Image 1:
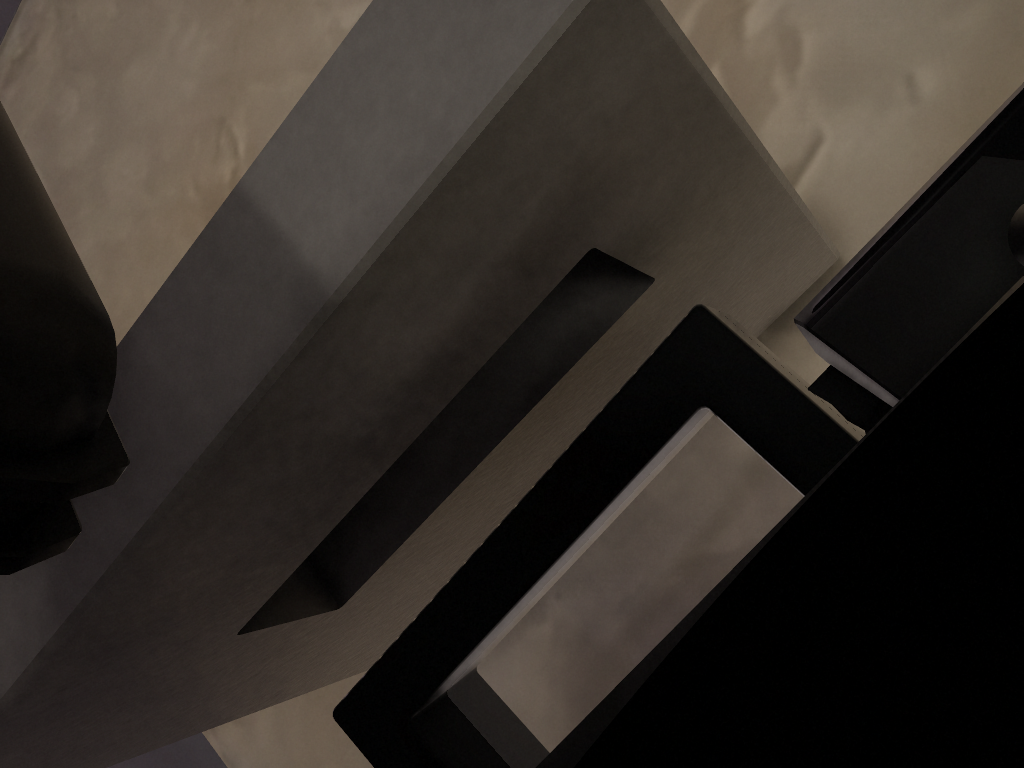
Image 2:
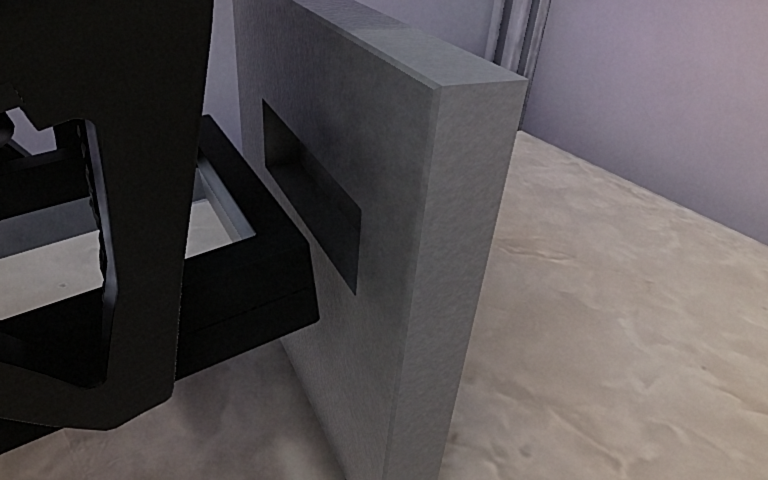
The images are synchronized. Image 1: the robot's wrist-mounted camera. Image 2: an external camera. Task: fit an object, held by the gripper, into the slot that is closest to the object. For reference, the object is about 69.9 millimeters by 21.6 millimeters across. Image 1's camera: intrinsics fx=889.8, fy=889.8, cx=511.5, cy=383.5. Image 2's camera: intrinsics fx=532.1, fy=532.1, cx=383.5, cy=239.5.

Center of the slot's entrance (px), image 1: (444, 458)
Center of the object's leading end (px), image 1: (527, 511)
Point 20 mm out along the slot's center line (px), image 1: (535, 576)
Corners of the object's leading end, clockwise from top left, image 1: (698, 299), (725, 310), (406, 662), (326, 715)
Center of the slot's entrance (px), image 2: (302, 183)
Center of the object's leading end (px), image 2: (258, 202)
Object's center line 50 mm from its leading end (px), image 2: (30, 273)
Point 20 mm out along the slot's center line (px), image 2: (224, 194)
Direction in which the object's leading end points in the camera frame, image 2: [0.87, -0.32, 0.38]
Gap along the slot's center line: 12.9 mm
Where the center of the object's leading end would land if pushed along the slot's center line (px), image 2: (307, 195)
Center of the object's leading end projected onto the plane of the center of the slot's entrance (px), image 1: (469, 437)
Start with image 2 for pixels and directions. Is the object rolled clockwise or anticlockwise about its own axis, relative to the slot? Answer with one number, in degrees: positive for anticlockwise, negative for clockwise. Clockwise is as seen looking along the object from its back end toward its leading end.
-1
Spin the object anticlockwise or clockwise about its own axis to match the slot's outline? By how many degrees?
Anticlockwise, 1°
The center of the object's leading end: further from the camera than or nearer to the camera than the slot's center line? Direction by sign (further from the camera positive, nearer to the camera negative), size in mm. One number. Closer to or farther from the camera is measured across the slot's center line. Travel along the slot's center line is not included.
-2.9
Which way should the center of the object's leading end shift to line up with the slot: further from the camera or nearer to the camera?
Further
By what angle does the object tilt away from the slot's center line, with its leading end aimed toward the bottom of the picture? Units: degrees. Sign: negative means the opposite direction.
-8
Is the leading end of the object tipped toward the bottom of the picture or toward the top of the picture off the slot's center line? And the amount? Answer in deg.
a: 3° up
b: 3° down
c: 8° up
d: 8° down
c
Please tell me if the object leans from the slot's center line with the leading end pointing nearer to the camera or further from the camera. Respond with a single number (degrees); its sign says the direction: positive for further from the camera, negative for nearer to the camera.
-1
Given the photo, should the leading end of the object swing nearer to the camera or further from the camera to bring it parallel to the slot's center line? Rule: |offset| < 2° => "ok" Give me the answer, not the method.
ok
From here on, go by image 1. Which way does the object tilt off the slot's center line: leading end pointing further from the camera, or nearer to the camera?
Nearer
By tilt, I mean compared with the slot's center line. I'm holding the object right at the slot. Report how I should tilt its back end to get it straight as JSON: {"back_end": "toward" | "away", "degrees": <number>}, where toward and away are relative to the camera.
{"back_end": "toward", "degrees": 6}
